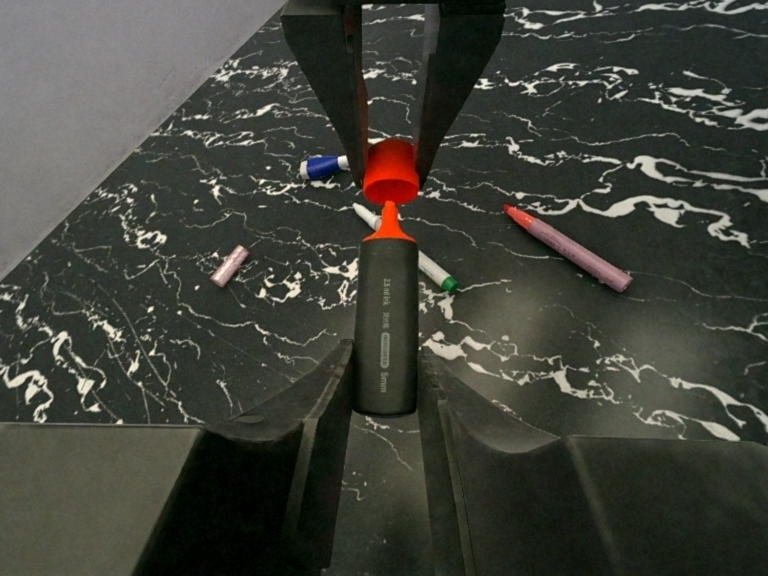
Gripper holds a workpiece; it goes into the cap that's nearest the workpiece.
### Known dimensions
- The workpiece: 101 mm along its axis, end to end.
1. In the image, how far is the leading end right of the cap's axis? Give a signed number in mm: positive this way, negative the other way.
0
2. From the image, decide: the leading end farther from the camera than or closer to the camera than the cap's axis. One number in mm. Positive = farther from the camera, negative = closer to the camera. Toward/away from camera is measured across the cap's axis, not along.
5
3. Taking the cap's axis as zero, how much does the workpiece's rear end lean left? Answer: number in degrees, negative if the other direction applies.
1
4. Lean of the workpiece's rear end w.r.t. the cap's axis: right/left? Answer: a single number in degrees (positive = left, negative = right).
1
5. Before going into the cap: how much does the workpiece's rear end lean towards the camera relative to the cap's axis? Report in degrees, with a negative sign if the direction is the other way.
-7
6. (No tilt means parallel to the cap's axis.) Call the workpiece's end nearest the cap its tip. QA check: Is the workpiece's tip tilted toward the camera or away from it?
The tip is tilted 7° toward the camera.
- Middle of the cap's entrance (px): (391, 192)
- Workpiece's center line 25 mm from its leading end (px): (388, 243)
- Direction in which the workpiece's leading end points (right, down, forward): [0.03, -0.90, 0.44]
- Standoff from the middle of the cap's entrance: 1 mm
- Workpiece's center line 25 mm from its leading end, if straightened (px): (389, 239)
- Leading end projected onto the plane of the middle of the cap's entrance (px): (390, 199)
